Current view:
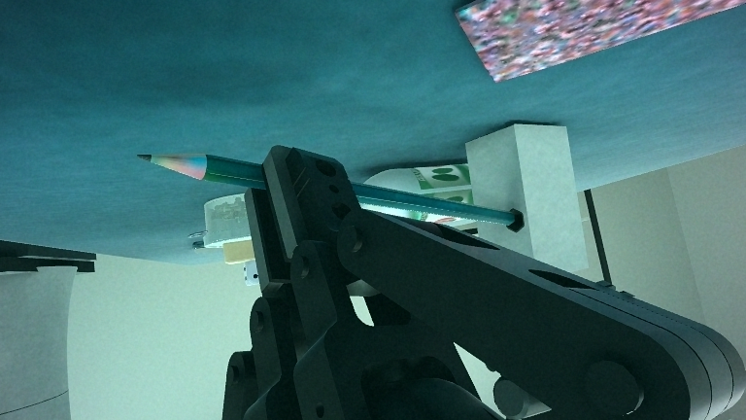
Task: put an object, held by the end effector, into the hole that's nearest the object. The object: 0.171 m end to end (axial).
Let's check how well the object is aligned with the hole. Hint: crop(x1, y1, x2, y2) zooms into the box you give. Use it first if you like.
crop(450, 180, 550, 280)
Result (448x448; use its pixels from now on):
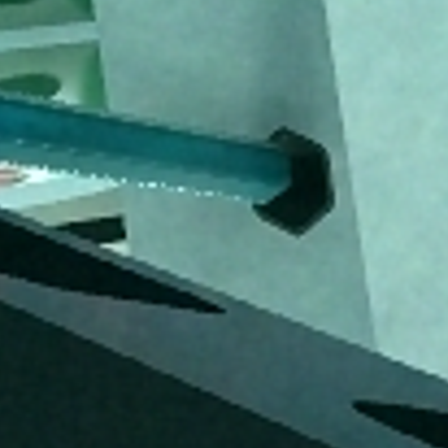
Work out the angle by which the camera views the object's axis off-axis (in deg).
30.5°
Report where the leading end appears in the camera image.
(265,171)
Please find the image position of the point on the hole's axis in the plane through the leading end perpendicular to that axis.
(280,183)
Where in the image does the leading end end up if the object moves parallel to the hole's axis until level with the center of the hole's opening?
(274,170)
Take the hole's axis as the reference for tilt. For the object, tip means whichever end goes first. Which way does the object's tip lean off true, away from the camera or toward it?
Away
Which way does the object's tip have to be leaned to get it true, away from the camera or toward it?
Toward
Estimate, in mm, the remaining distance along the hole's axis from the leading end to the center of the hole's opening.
2 mm
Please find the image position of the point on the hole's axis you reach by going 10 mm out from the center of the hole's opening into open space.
(229,189)
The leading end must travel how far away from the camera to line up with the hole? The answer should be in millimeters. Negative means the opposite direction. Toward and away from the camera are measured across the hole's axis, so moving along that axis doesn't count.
-2
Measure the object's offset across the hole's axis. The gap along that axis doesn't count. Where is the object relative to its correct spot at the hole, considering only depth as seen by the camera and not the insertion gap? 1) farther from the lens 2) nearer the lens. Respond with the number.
1
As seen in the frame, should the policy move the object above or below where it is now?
Below
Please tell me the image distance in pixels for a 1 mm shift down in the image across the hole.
8.8
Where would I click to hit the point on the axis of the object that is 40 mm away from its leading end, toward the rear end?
(55,137)
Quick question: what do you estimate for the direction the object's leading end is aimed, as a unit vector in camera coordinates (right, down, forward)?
[0.74, 0.10, 0.66]
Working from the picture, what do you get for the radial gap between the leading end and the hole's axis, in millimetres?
2 mm
